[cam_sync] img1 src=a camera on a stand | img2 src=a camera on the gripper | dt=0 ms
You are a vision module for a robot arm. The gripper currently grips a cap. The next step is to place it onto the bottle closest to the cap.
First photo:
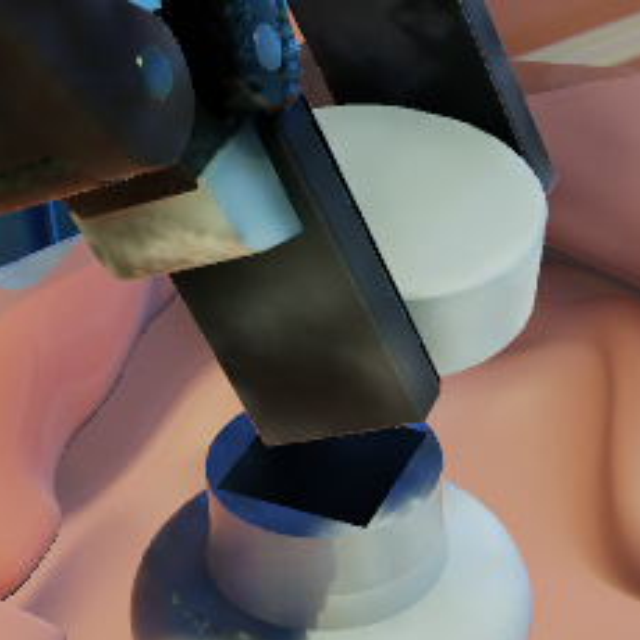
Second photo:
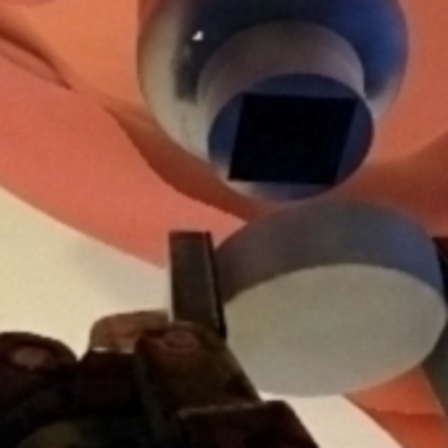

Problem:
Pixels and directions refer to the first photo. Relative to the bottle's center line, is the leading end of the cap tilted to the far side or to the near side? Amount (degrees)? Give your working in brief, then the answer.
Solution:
Leading end at (370, 277)
10 mm back along its center line: (375, 207)
If it were straight, that would be at (368, 204)
The difference has a component of 3.0 px to the near side
At about 4.37 px/mm, that's 3.0 / 4.37 = 0.7 mm
Its rear end leans asin(0.7 / 10) = 4° that way, so its leading end points to the far side
Final answer: 4° to the far side
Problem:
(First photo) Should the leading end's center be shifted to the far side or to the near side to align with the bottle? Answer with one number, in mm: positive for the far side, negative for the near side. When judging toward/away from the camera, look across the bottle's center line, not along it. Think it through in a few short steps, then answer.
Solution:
The first photo: leading end at (370, 277), bottle at (323, 459)
The second photo: leading end at (320, 277), bottle at (291, 141)
Let g be the gap along the axis, d the offset away from the first photo's camera, and s the offset to the right in the first photo
s ≈ 6.5 mm
In the first photo it looks 21.4 mm out along the axis: 0.78 g + 0.62 d - 0.01 s = 21.4
In the second photo it looks 0.2 mm across the axis (right is positive): 1.0 d + 0.09 s = 0.2
Solving: g = 27.8 mm, d = -0.4 mm
Final answer: 0.4
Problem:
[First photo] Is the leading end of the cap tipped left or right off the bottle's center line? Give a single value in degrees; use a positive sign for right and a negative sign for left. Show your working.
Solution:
Leading end at (370, 277)
10 mm back along its center line: (375, 207)
If it were straight, that would be at (368, 204)
The difference has a component of 6.3 px right
At about 8.63 px/mm, that's 6.3 / 8.63 = 0.7 mm
Its rear end leans asin(0.7 / 10) = 4° that way, so its leading end points left
Final answer: -4
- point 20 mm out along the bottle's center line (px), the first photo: (318, 331)
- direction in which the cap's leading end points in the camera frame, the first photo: [-0.03, 0.72, 0.69]
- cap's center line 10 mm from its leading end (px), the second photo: (326, 327)
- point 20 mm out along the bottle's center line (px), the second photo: (307, 218)
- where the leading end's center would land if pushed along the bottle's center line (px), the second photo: (298, 166)
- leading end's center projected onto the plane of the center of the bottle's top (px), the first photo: (373, 459)
